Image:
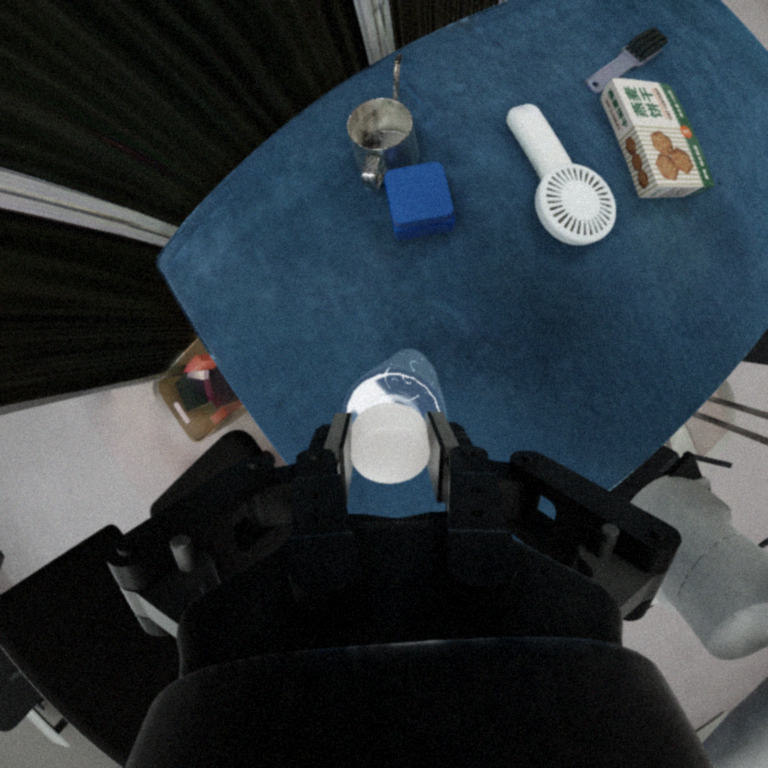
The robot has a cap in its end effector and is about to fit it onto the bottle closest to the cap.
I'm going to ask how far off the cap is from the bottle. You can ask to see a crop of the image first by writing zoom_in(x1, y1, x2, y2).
zoom_in(300, 300, 480, 480)
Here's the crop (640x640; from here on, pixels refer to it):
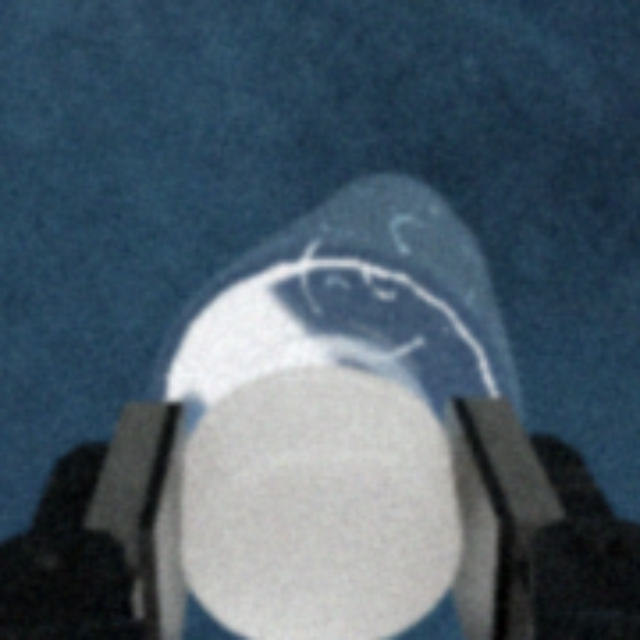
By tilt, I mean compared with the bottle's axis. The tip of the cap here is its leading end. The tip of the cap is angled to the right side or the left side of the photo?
It is angled to the left side.
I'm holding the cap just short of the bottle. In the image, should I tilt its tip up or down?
Down
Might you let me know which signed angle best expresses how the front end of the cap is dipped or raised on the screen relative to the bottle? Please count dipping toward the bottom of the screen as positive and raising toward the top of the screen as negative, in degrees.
-24°
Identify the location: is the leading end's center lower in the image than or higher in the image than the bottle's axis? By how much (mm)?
4.6 mm higher
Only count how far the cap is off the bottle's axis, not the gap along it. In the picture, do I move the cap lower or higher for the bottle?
Move it lower in the picture.
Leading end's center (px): (316, 475)
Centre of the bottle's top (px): (327, 446)
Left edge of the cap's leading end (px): (181, 482)
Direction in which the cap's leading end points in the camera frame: [-0.03, -0.53, 0.85]
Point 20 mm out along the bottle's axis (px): (312, 484)
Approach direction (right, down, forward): [0.12, -0.14, 0.98]
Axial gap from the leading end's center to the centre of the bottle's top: 32.0 mm
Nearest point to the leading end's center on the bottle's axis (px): (301, 512)
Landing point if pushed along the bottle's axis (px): (340, 414)
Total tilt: 25°
